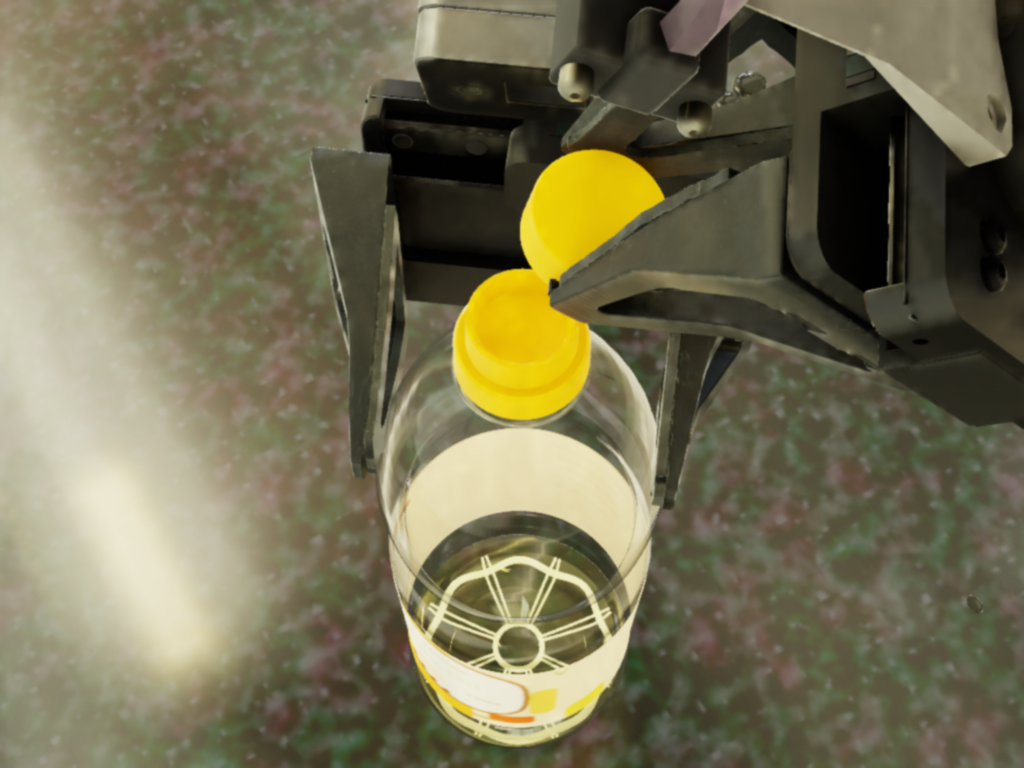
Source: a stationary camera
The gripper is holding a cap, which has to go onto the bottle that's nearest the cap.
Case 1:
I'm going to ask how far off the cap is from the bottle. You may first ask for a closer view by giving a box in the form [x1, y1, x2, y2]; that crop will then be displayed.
[370, 90, 780, 500]
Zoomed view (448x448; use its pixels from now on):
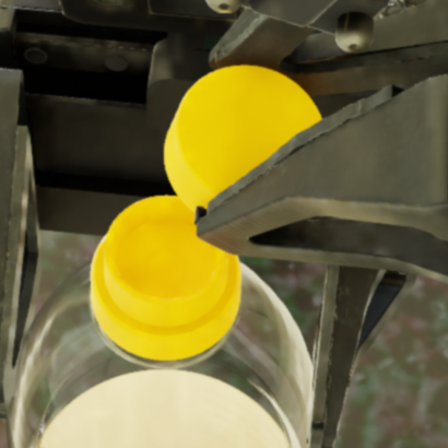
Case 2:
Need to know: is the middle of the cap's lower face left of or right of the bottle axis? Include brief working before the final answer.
Lower end at (238, 159), bottle at (166, 247)
Gap along the axis ≈ 21.1 mm
Pushed straight on, it lands at (234, 213)
Its miss has a component of 67.0 px right
Scale that way ≈ 4.94 px/mm
Offset = 67.0 / 4.94 = 13.6 mm
So: Right
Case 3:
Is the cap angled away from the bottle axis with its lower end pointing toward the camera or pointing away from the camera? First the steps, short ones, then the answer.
Lower end at (238, 159)
10 mm back along its center line: (249, 138)
If it were straight, that would be at (240, 132)
The difference has a component of 5.1 px toward the camera
At about 4.59 px/mm, that's 5.1 / 4.59 = 1.1 mm
Its upper end leans asin(1.1 / 10) = 6° that way, so its lower end points away from the camera
So: Away
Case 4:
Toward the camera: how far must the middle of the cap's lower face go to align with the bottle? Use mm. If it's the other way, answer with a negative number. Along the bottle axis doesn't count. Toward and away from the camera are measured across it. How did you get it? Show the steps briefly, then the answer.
Lower end at (238, 159), bottle at (166, 247)
Gap along the axis ≈ 21.1 mm
Pushed straight on, it lands at (234, 213)
Its miss has a component of 36.6 px away from the camera
Scale that way ≈ 4.34 px/mm
Offset = 36.6 / 4.34 = 8.4 mm
So: 8.4
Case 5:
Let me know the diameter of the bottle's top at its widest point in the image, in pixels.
124 px
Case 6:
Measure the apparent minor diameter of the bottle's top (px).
109 px
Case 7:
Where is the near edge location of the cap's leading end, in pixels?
(234, 230)
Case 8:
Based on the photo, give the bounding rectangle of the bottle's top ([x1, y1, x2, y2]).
[104, 194, 227, 303]
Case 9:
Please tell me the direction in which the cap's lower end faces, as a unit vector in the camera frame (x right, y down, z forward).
[-0.16, 0.31, 0.94]
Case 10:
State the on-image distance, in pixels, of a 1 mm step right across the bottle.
5.0
